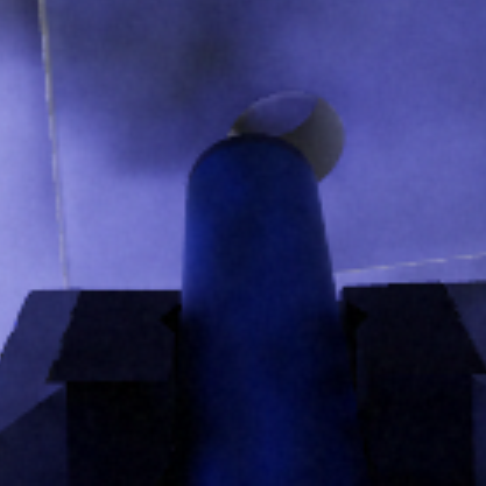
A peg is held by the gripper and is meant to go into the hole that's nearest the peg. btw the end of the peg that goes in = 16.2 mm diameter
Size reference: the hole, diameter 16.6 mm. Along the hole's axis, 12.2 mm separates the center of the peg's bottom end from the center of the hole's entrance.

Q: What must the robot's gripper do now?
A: Swing the peg's rear end 8 degrees to the right and 3 degrees away from the viewer, pivoting on its leading end. Shift the peg 0.59 cm to the right and 0.51 cm away from the viewer. Then guide it straight in.
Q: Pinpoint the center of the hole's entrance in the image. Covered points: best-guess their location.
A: (286, 145)
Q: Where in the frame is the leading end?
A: (251, 187)
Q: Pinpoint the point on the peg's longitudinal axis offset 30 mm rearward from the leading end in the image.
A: (263, 407)
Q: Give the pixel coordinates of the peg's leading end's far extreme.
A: (268, 239)
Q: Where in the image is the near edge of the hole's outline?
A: (271, 95)
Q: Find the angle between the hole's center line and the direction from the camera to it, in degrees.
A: 38 degrees
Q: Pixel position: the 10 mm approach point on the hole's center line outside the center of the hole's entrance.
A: (303, 193)
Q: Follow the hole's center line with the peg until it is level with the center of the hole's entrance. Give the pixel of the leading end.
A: (236, 129)
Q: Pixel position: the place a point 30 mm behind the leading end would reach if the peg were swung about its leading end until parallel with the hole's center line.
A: (310, 406)
